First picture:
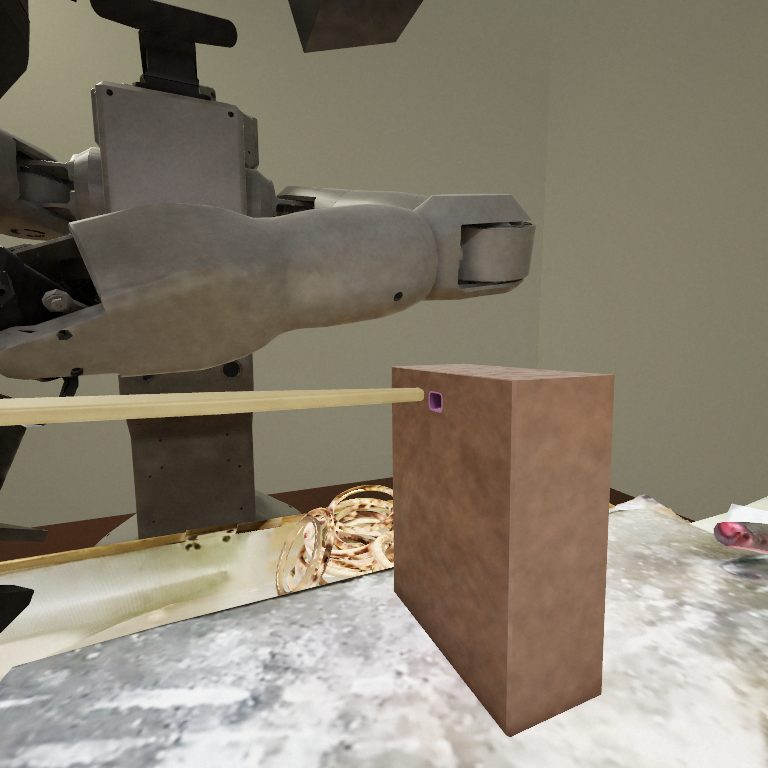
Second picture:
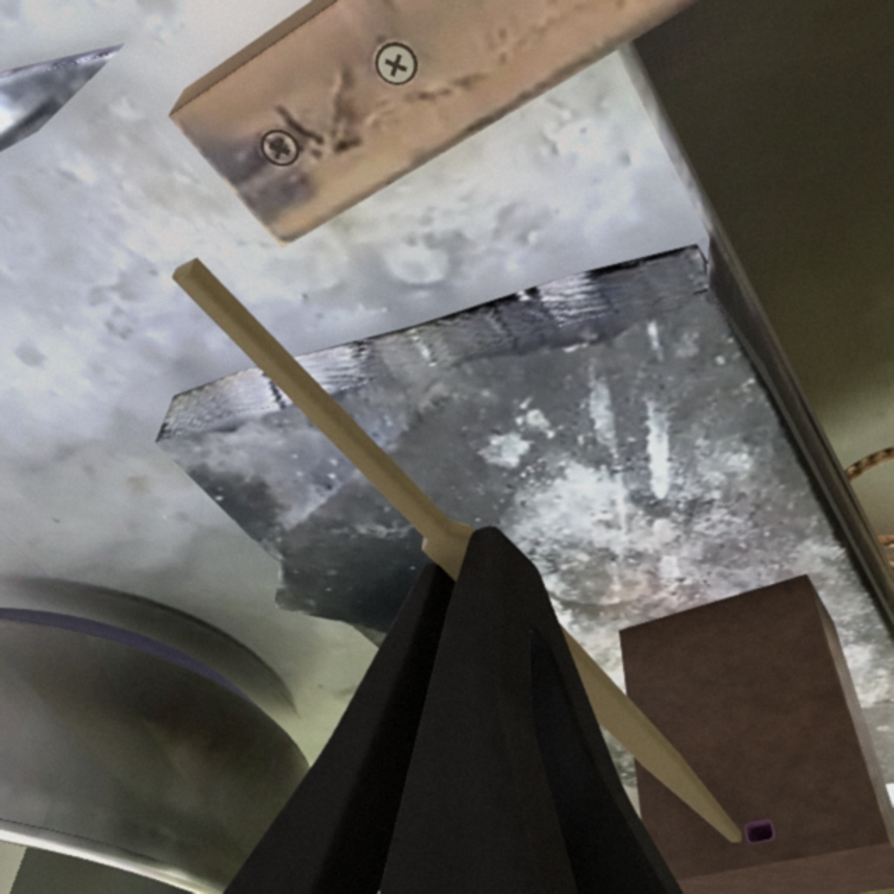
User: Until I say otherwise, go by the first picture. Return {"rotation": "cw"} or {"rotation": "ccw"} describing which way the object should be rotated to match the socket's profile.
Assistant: {"rotation": "ccw"}
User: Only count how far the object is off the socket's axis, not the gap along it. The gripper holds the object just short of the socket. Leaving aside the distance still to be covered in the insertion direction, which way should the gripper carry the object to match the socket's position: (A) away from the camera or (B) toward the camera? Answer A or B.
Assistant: A
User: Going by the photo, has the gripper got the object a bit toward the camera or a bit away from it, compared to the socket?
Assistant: A bit toward the camera, 4 mm.
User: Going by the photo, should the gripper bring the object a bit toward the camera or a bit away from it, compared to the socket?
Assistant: A bit away from the camera, 4 mm.
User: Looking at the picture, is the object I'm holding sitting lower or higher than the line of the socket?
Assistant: higher
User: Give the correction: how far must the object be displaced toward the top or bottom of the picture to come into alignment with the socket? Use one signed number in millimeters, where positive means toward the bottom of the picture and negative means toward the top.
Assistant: +2 mm
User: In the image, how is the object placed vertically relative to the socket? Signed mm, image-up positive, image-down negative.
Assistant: +2 mm
